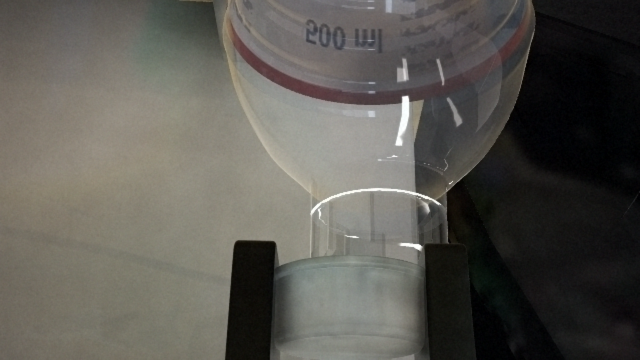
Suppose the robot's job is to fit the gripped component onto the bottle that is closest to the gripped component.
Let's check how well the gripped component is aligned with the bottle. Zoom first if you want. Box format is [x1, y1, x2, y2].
[200, 80, 480, 360]
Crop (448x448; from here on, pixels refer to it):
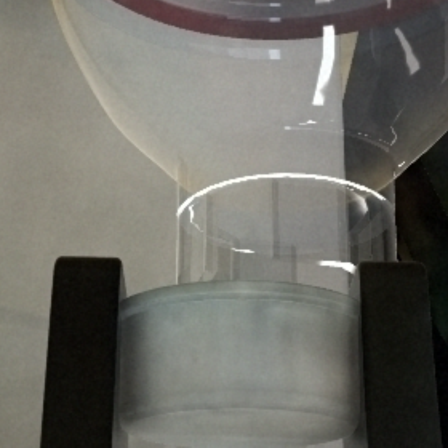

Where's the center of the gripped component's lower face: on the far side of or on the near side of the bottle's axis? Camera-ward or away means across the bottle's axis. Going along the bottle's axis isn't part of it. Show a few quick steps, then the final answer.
Leading end at [239, 318], bottle at [286, 289]
Gap along the axis ≈ 4.1 mm
Pushed straight on, it lands at [239, 283]
Its miss has a component of 5.4 px to the near side
Scale that way ≈ 2.78 px/mm
Offset = 5.4 / 2.78 = 1.9 mm
=> near side

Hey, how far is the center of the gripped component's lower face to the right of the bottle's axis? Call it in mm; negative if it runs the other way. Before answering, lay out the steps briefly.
Leading end at [239, 318], bottle at [286, 289]
Gap along the axis ≈ 4.1 mm
Pushed straight on, it lands at [239, 283]
Its miss has a component of 46.9 px left
Scale that way ≈ 8.84 px/mm
Offset = 46.9 / 8.84 = 5.3 mm
=> -5.3

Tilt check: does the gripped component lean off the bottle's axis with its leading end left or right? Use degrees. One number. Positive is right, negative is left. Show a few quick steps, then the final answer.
Leading end at [239, 318]
10 mm back along its center line: [239, 408]
If it were straight, that would be at [238, 408]
The difference has a component of 1.0 px right
At about 9.28 px/mm, that's 1.0 / 9.28 = 0.1 mm
Its tail end leans asin(0.1 / 10) = 1° that way, so its leading end points left
=> -1

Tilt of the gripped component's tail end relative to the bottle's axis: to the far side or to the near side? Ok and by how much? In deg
far side, 1 degree
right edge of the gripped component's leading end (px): [371, 317]
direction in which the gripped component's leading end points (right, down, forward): [0.01, -0.92, 0.40]
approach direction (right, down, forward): [0.02, -0.91, 0.41]
